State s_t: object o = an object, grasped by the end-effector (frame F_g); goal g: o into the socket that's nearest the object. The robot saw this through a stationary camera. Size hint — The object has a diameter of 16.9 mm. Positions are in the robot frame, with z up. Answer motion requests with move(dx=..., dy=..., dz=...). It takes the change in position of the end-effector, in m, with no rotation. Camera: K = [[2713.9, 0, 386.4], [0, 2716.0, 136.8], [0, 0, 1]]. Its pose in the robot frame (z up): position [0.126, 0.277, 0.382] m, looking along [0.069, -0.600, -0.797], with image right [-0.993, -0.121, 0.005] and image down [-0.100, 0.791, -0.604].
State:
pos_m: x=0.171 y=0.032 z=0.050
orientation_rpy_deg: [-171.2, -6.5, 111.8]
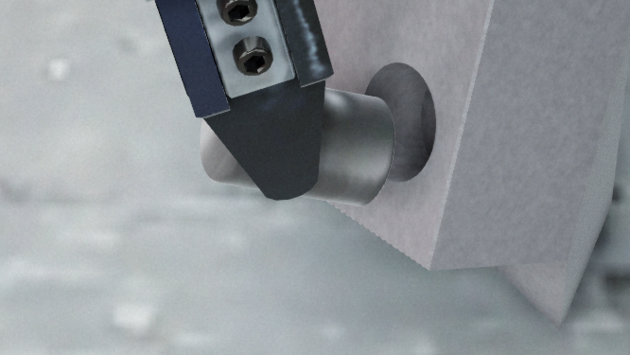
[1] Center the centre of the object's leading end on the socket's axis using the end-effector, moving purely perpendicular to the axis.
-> move(dx=0.002, dy=-0.004, dz=0.001)
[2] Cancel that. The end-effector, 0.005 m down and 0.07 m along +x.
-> move(dx=0.070, dy=0.000, dz=-0.005)
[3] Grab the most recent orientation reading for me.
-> [-171.2, -6.5, 111.8]
